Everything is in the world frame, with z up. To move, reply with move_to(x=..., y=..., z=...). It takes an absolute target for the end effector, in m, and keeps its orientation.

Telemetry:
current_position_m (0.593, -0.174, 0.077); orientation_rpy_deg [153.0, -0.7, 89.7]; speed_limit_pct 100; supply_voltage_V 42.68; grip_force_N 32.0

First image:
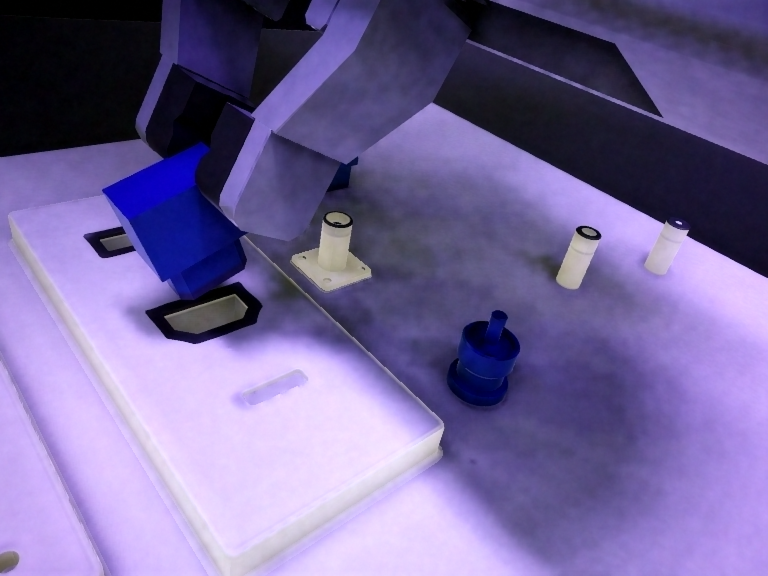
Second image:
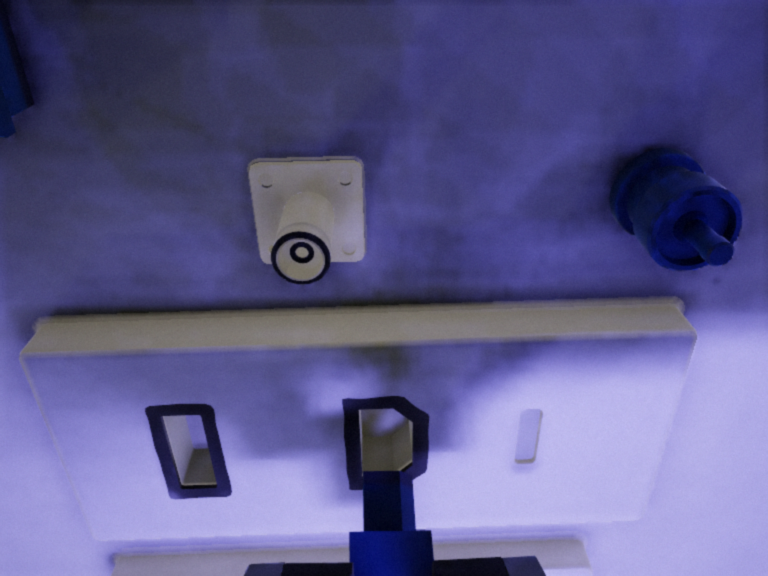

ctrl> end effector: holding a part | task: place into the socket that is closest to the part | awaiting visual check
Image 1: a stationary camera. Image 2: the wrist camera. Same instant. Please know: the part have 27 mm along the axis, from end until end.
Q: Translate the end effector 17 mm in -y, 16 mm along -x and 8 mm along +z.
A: move_to(x=0.577, y=-0.191, z=0.085)
